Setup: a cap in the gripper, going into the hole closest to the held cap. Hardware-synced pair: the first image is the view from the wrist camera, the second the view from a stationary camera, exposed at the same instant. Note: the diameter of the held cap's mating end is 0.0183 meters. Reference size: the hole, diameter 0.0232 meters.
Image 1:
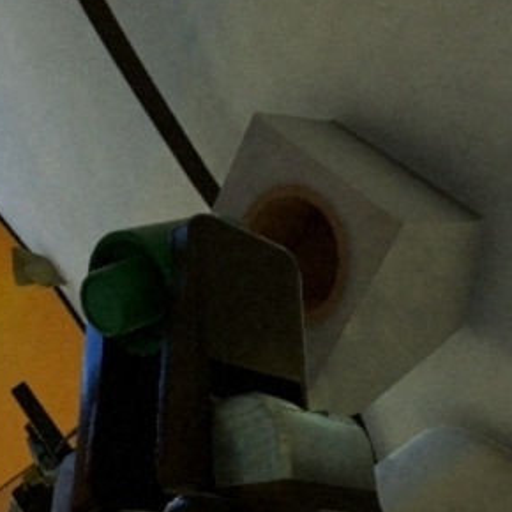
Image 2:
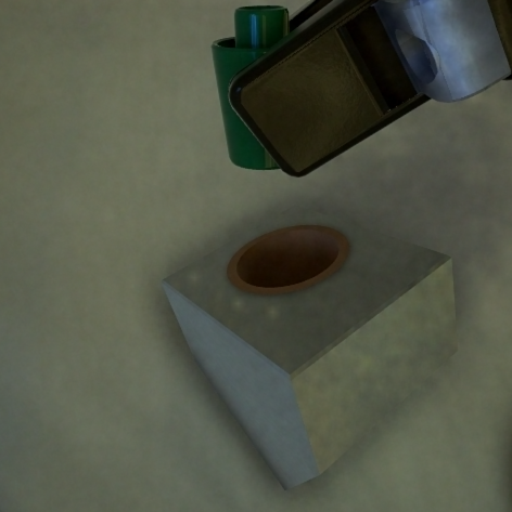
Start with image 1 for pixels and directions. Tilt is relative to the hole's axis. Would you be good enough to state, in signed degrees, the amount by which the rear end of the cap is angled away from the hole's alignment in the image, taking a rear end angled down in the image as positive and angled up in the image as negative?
+12°
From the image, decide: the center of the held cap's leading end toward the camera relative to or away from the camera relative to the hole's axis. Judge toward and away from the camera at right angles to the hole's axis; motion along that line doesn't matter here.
toward
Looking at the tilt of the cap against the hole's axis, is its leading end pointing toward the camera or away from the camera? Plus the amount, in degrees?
3° away
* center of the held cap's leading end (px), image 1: [225, 258]
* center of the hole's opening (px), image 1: [288, 256]
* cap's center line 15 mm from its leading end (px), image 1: [163, 281]
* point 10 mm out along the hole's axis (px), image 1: [253, 258]
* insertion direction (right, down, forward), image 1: [0.73, -0.02, 0.69]
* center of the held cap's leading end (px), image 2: [266, 156]
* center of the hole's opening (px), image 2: [287, 256]
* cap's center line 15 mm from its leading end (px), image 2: [264, 81]
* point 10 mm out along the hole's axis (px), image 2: [276, 216]
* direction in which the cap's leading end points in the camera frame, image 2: [0.02, 0.86, 0.51]
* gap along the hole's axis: 21.7 mm
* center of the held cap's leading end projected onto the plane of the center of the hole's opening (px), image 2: [290, 245]
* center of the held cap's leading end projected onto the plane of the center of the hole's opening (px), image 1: [307, 252]
